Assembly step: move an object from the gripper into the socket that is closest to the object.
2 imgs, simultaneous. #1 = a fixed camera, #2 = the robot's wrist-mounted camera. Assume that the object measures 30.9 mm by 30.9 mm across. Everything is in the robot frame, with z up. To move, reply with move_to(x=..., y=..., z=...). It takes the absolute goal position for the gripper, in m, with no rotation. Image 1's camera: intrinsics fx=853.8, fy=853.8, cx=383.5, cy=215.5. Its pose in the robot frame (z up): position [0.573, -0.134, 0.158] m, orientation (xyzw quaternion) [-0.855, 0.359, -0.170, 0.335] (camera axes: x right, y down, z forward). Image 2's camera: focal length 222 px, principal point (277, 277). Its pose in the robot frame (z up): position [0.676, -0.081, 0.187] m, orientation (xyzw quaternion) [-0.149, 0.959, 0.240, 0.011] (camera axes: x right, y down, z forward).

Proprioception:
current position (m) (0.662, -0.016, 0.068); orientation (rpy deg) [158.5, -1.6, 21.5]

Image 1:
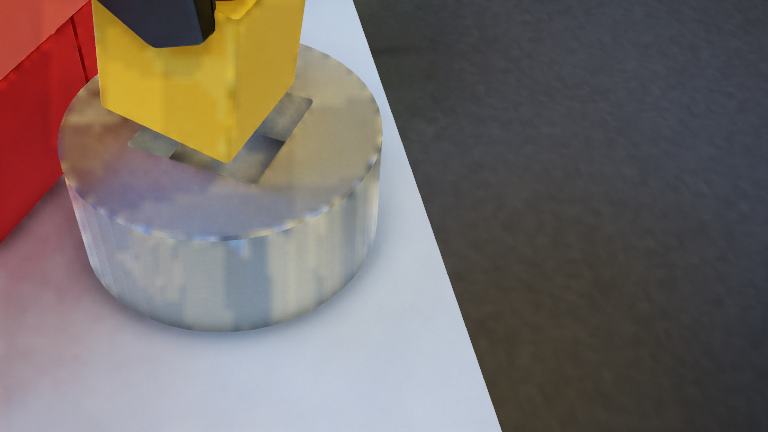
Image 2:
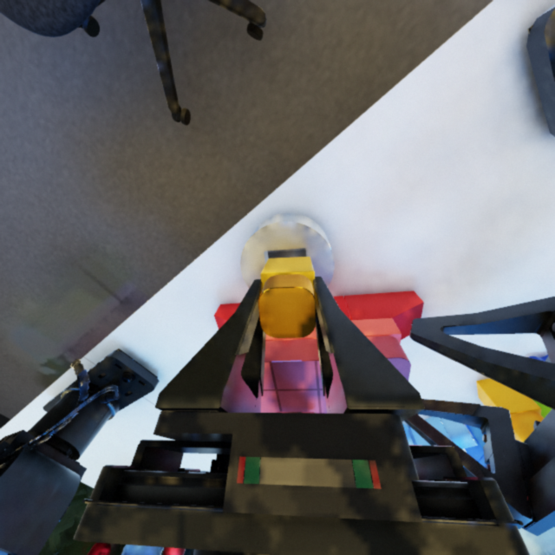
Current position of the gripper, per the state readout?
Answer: (0.662, -0.016, 0.068)
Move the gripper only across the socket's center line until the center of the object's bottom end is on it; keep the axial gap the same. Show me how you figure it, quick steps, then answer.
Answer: Now at (0.662, -0.016, 0.068)
Move by (0.004, -0.002, 0.000)
x: 0.662 + 0.004 = 0.666
y: -0.016 - 0.002 = -0.018
z: 0.068 + 0.000 = 0.068
Answer: move_to(x=0.666, y=-0.018, z=0.068)
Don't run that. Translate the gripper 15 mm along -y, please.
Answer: move_to(x=0.662, y=-0.031, z=0.068)
